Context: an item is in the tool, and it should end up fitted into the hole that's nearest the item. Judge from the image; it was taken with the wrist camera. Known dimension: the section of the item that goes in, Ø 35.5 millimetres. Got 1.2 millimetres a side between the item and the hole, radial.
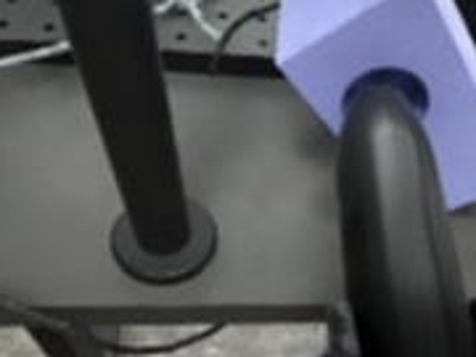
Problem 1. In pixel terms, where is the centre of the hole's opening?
(384, 106)

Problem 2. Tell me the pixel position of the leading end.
(376, 108)

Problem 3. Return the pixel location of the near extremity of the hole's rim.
(381, 67)

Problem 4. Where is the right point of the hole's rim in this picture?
(429, 100)

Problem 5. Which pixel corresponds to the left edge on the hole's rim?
(341, 111)

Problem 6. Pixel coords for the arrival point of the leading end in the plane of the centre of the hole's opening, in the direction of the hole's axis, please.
(375, 95)

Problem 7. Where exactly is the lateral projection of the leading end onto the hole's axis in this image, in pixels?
(385, 118)

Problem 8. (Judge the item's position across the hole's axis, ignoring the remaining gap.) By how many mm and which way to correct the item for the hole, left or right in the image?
3.7 mm right

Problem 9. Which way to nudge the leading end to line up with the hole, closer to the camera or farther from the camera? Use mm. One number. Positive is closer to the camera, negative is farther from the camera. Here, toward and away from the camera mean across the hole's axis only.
-5.8

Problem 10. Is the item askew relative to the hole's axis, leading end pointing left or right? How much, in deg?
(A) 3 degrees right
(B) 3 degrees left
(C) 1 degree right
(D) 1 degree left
B

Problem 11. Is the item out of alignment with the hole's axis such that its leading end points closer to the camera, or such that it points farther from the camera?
Closer

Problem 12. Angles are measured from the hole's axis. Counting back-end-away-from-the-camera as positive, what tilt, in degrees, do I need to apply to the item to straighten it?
-2 degrees
